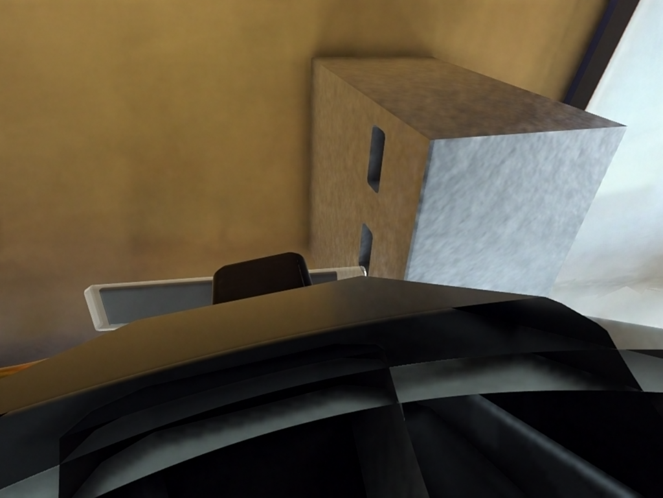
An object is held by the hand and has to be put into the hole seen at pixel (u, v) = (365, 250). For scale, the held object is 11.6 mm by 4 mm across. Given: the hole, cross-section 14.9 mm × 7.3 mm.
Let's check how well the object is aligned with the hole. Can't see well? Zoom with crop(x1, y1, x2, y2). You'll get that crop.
crop(270, 180, 510, 420)
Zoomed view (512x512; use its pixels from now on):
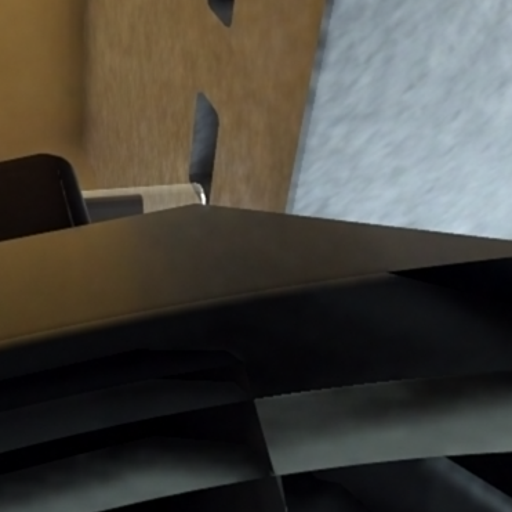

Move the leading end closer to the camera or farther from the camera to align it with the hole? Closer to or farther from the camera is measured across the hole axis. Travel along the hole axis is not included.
farther

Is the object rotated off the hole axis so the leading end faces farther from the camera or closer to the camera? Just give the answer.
closer

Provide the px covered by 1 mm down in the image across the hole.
7.9

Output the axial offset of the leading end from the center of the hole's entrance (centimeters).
0.40 cm

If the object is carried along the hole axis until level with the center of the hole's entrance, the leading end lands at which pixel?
[236, 226]

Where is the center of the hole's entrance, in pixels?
[203, 150]

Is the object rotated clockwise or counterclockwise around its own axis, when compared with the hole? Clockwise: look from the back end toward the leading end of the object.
counterclockwise

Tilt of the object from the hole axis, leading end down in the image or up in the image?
down

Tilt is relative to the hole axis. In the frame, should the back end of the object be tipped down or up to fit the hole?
down

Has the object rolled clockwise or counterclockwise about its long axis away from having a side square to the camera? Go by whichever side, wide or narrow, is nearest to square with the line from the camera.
clockwise
